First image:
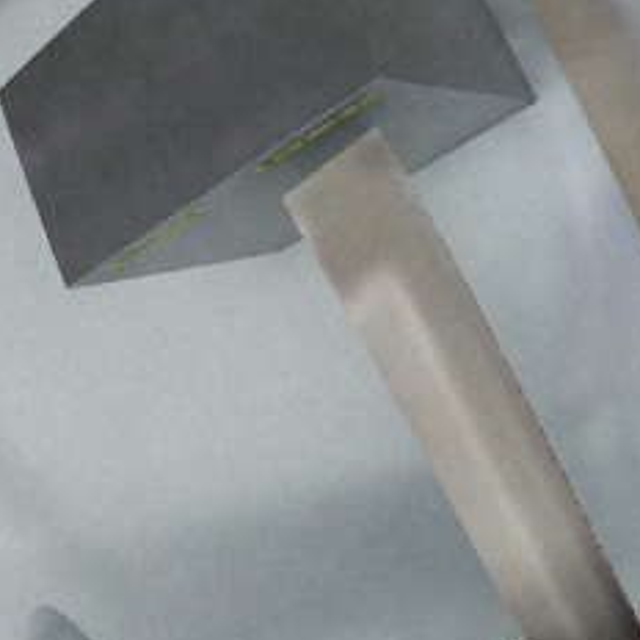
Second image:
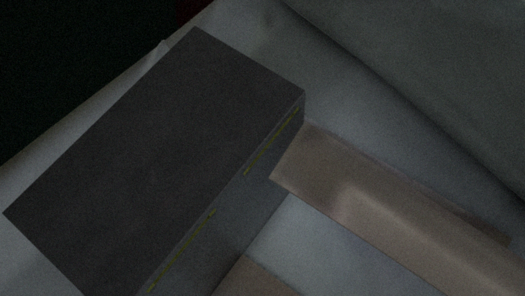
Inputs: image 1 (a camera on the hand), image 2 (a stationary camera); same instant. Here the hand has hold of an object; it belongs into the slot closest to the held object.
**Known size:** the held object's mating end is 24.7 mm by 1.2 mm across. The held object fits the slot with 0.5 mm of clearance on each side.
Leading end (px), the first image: (327, 159)
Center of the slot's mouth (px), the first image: (313, 134)
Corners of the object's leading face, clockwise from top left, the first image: (278, 193), (376, 124), (379, 124), (281, 192)
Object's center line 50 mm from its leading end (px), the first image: (459, 394)
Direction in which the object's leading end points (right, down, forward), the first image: [-0.49, -0.86, 0.13]
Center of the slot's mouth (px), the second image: (272, 139)
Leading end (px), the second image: (285, 148)
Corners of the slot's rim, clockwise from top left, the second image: (293, 112), (293, 115), (249, 169), (248, 166)
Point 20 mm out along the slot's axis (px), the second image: (320, 171)
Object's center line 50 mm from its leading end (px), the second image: (419, 231)
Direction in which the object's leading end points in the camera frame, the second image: [-0.82, -0.52, 0.22]
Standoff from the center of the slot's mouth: 5.6 mm
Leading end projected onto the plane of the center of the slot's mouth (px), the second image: (272, 139)
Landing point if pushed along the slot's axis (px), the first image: (315, 133)

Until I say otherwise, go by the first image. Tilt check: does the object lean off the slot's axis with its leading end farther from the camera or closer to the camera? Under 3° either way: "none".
none

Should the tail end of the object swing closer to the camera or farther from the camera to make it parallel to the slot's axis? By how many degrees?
Closer, 2°

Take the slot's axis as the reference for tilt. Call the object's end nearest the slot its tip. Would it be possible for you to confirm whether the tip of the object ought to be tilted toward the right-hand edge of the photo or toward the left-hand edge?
It ought to be tilted toward the right-hand edge.

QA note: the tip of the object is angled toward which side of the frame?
Left

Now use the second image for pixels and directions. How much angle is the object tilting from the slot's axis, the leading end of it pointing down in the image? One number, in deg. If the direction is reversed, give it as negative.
1

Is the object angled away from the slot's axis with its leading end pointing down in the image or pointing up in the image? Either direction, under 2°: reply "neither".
neither
